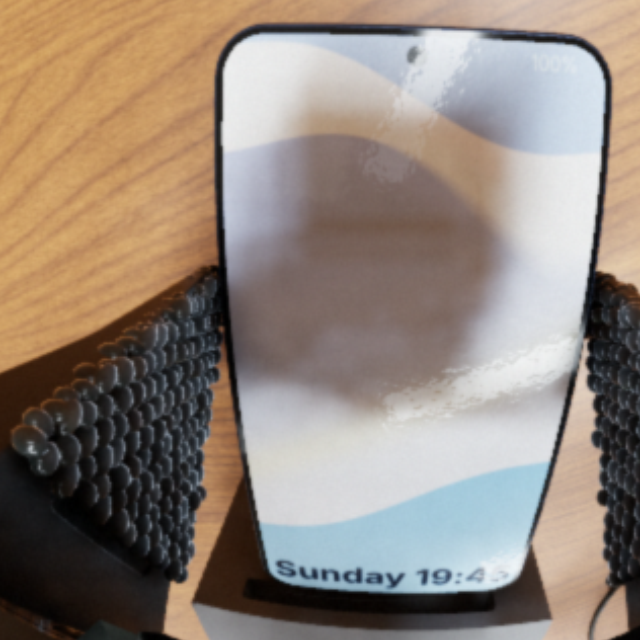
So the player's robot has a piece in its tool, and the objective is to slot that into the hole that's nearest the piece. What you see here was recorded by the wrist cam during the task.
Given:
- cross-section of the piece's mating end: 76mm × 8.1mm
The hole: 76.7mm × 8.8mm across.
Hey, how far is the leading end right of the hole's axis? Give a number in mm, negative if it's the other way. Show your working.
Leading end at [391, 585], hole at [368, 602]
Gap along the axis ≈ 4.0 mm
Pushed straight in, it lands at [391, 591]
Its miss has a component of 22.5 px right
Scale that way ≈ 3.29 px/mm
Offset = 22.5 / 3.29 = 6.8 mm
Answer: +6.8
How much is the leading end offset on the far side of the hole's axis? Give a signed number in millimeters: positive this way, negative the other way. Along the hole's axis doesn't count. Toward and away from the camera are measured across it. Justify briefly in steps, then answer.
Leading end at [391, 585], hole at [368, 602]
Gap along the axis ≈ 4.0 mm
Pushed straight in, it lands at [391, 591]
Its miss has a component of 11.3 px away from the camera
Scale that way ≈ 2.41 px/mm
Offset = 11.3 / 2.41 = 4.7 mm
Answer: +4.7
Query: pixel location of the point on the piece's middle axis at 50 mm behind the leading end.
[397, 488]
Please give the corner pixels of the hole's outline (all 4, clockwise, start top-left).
[247, 577], [492, 589], [496, 610], [241, 597]
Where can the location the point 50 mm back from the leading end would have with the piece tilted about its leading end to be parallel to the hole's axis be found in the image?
[397, 487]
